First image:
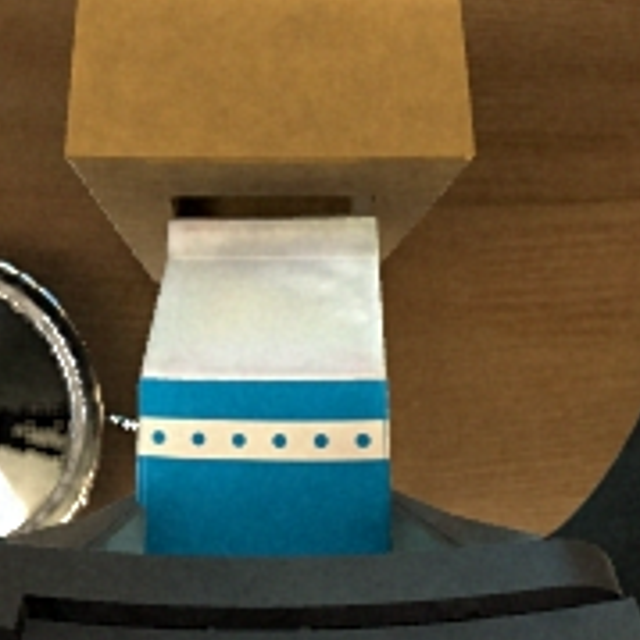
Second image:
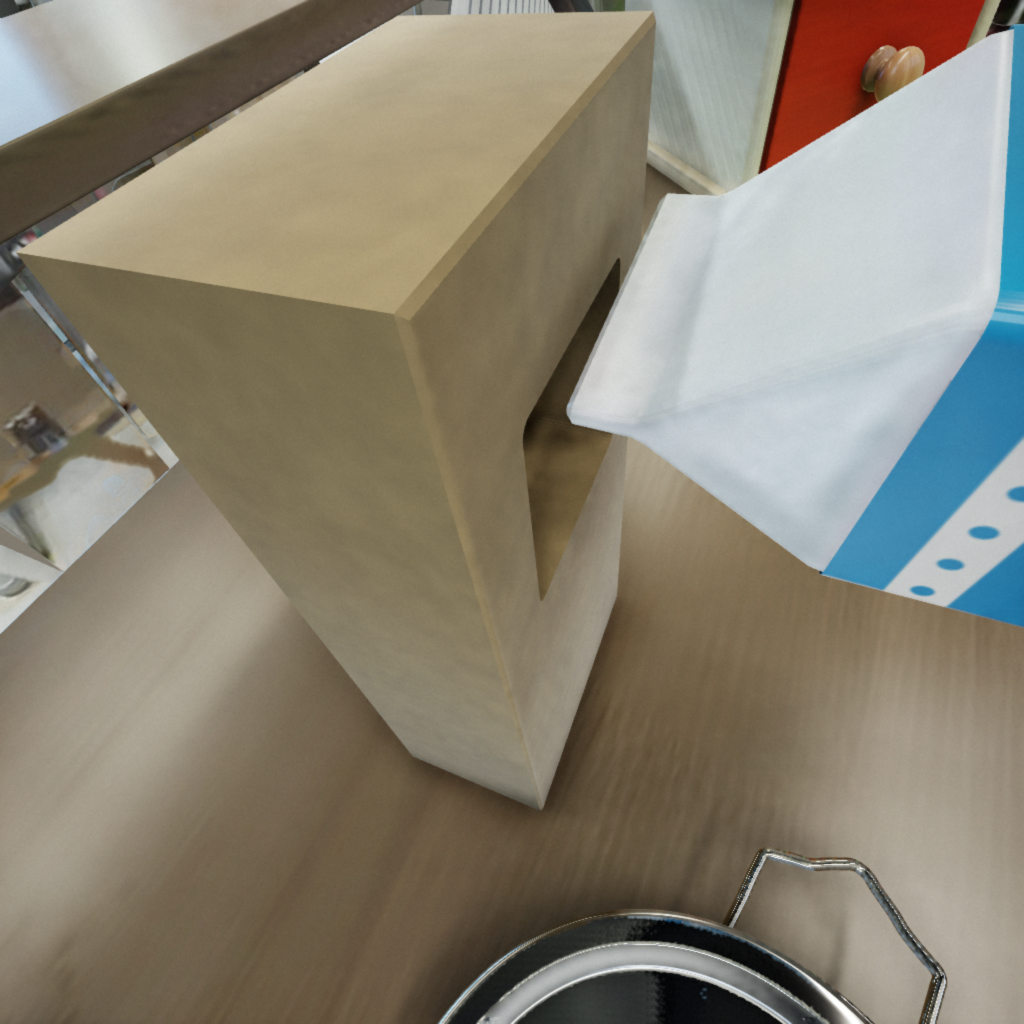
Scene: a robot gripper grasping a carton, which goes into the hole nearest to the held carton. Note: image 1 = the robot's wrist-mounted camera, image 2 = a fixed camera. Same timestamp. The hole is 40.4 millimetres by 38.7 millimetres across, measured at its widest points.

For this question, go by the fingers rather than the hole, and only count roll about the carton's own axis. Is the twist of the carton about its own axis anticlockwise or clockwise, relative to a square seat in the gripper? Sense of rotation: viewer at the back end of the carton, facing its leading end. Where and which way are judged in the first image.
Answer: Anticlockwise
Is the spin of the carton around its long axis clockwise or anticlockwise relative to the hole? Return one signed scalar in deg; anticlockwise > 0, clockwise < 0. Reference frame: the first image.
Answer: 8
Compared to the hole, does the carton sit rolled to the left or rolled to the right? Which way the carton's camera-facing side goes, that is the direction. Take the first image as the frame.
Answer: Left
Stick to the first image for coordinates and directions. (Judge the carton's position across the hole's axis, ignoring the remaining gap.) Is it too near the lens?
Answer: Yes
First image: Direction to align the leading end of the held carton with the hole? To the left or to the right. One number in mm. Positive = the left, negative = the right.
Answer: 0.5
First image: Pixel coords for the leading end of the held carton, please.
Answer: (271, 216)
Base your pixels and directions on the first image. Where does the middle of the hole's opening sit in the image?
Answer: (269, 217)
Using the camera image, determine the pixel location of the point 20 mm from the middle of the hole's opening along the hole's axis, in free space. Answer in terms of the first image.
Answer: (269, 311)
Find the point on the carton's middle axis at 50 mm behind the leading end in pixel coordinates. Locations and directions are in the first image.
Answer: (272, 491)
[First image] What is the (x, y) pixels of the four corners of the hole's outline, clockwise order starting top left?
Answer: (165, 195), (376, 195), (353, 234), (180, 234)
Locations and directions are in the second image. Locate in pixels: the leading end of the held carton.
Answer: (617, 296)
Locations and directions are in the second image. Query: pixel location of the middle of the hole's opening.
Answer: (579, 436)
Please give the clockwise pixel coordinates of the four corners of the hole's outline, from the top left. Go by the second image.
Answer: (620, 250), (613, 436), (541, 605), (518, 434)
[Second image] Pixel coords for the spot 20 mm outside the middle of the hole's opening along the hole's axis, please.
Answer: (710, 464)
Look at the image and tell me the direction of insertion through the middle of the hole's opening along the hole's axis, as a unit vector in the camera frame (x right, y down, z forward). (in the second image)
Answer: [-0.92, -0.24, 0.31]
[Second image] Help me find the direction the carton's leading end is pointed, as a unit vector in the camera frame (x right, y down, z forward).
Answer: [-0.92, -0.25, 0.31]
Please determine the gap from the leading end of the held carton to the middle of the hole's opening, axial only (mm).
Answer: 5.2 mm
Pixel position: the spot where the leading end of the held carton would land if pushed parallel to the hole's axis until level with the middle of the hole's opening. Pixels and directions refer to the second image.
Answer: (575, 291)
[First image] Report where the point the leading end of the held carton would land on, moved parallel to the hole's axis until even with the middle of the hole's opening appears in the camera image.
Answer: (271, 189)
